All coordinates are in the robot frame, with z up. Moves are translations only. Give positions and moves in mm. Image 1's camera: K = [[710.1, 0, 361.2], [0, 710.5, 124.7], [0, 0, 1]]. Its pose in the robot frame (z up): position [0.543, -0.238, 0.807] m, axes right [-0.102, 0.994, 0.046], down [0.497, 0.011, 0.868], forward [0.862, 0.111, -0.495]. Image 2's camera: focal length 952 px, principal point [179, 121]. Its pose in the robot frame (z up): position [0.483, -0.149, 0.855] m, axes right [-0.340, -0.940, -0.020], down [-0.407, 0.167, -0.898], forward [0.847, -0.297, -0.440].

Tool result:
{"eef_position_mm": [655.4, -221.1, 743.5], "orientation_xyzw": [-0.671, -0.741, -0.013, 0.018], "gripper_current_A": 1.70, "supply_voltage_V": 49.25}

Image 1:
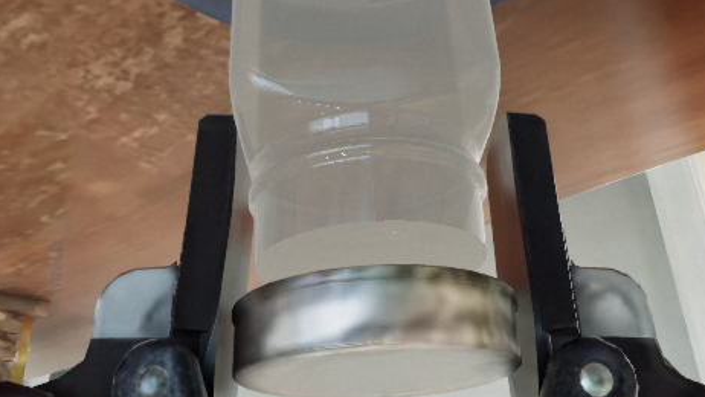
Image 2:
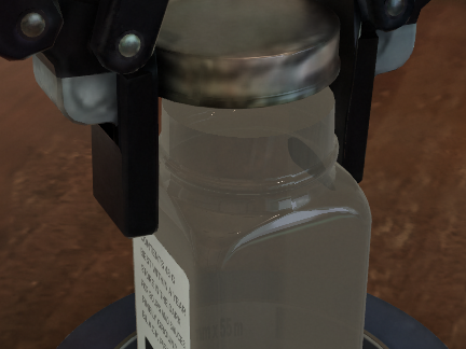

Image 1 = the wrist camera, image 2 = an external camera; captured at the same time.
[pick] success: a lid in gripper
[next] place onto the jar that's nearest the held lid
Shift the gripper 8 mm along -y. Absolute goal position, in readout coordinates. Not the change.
[655.4, -229.1, 743.5]
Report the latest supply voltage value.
49.25 V
